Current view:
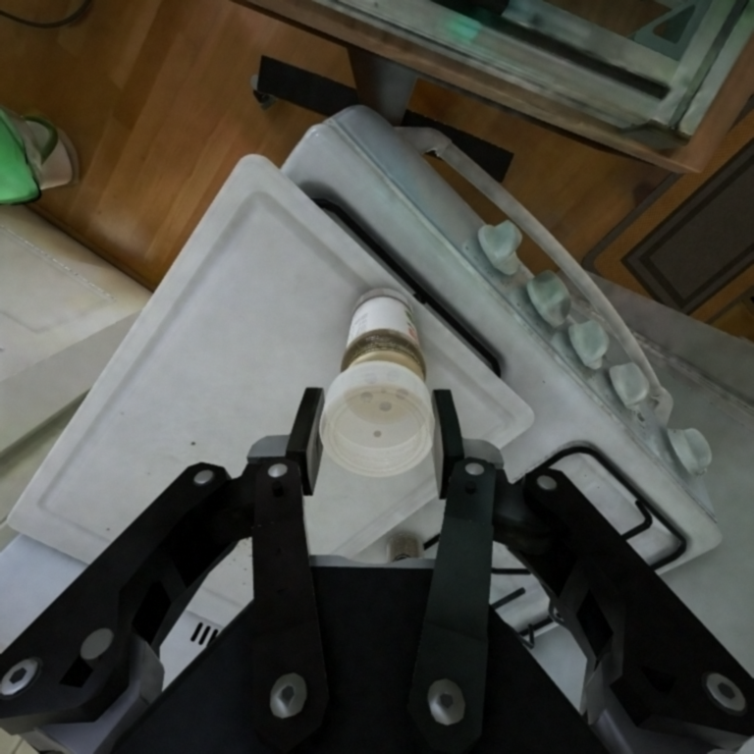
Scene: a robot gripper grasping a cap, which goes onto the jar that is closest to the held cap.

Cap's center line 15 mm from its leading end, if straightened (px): x=377, y=429
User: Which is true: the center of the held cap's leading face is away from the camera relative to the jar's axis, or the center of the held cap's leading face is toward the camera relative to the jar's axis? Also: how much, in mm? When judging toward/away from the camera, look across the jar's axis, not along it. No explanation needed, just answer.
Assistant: Toward, 5 mm
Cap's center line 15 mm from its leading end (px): x=377, y=429
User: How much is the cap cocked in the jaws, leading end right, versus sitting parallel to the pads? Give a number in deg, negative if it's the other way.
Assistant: -0.2
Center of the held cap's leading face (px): x=378, y=408
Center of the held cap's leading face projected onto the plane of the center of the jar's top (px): x=378, y=382
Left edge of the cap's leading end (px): x=325, y=407
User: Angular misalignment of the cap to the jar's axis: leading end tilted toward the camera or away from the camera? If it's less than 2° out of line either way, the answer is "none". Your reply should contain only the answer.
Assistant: none
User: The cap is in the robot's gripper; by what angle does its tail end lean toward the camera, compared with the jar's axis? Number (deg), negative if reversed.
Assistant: -0.8
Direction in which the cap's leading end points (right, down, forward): [0.02, -0.47, 0.88]
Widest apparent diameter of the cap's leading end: 106 px
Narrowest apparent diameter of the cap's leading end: 89 px
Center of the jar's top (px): x=383, y=390
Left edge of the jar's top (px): x=341, y=390
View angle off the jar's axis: 29.5°
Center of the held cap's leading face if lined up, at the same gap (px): x=383, y=417
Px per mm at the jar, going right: 2.1
